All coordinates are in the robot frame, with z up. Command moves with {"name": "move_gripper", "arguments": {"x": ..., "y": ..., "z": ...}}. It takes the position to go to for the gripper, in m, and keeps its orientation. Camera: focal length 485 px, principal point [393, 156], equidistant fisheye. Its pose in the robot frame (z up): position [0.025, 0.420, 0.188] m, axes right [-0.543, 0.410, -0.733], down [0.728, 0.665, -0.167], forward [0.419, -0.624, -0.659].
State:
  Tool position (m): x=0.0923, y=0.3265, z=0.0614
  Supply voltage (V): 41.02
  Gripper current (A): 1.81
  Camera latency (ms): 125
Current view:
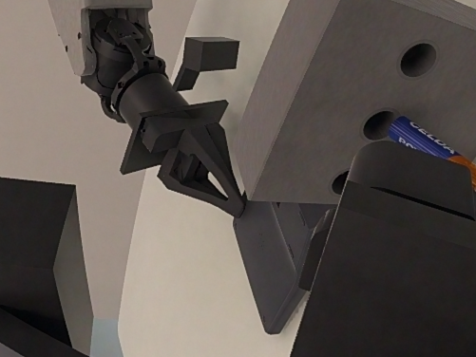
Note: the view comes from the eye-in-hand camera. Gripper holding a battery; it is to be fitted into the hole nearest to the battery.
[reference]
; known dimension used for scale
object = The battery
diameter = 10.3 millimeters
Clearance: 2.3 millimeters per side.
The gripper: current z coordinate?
0.0614 m
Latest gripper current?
1.81 A
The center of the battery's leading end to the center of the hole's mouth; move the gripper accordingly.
{"name": "move_gripper", "arguments": {"x": 0.0957, "y": 0.3234, "z": 0.0657}}
